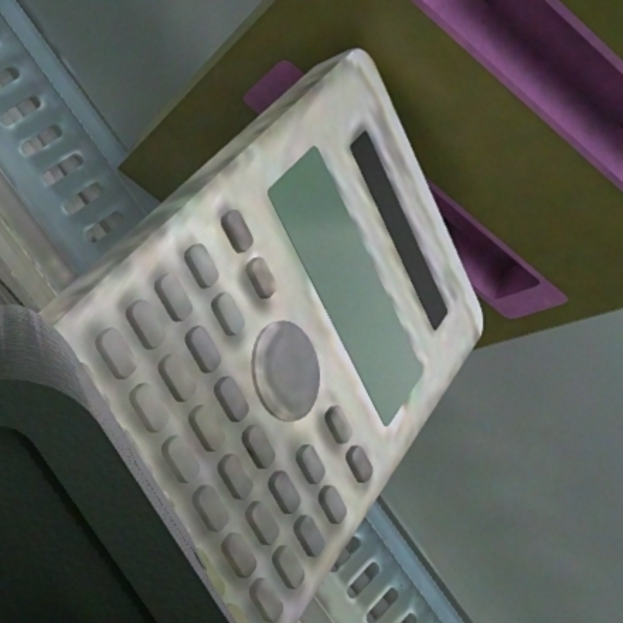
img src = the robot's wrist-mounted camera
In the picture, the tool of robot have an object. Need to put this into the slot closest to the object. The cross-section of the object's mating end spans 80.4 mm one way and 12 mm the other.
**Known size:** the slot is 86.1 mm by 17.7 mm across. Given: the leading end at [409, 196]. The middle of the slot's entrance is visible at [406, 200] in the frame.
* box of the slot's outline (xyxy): [268, 83, 543, 301]
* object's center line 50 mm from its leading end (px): [321, 301]
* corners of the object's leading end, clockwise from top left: [327, 68], [371, 48], [487, 315], [443, 323]
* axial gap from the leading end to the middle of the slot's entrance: 11.0 mm
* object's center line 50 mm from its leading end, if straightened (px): [331, 354]
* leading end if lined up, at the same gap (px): [391, 230]
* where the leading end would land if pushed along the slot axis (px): [425, 164]

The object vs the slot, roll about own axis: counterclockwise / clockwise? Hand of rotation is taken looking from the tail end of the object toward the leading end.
clockwise

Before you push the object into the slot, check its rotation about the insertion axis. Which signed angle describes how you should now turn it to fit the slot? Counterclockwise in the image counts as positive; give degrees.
+16°

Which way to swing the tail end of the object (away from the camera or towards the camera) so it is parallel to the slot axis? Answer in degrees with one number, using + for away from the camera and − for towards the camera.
18

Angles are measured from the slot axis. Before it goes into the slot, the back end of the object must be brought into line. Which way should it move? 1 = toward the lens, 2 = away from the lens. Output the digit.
2

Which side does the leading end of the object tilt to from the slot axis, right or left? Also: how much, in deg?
right, 8°

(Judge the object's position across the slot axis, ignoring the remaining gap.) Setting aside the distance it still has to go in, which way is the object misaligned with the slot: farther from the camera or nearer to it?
Nearer

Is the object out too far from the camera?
No
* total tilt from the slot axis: 19°
